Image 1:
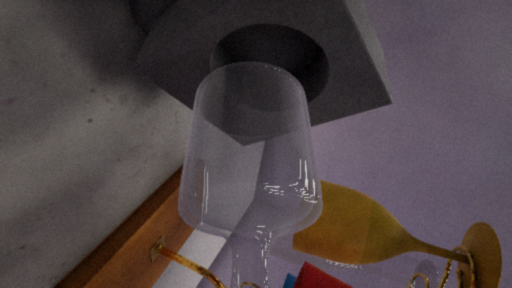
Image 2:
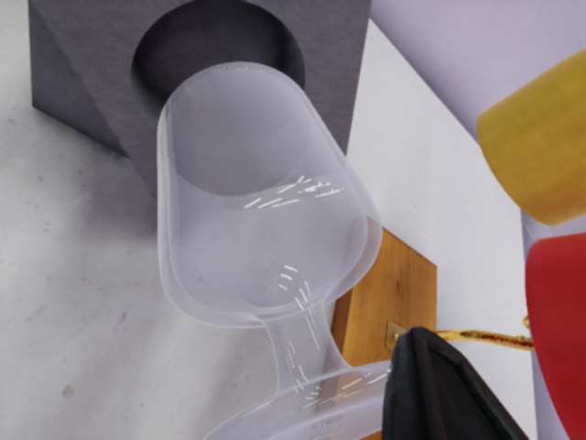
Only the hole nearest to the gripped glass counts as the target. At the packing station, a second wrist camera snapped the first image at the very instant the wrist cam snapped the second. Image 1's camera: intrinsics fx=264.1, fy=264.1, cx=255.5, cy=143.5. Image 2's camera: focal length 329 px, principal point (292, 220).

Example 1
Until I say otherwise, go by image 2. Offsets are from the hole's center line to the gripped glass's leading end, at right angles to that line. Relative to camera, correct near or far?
Near
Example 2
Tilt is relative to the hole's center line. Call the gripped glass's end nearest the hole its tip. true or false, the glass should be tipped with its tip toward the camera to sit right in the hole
true
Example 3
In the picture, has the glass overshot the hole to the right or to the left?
It has overshot to the right.
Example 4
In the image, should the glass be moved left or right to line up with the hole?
Left
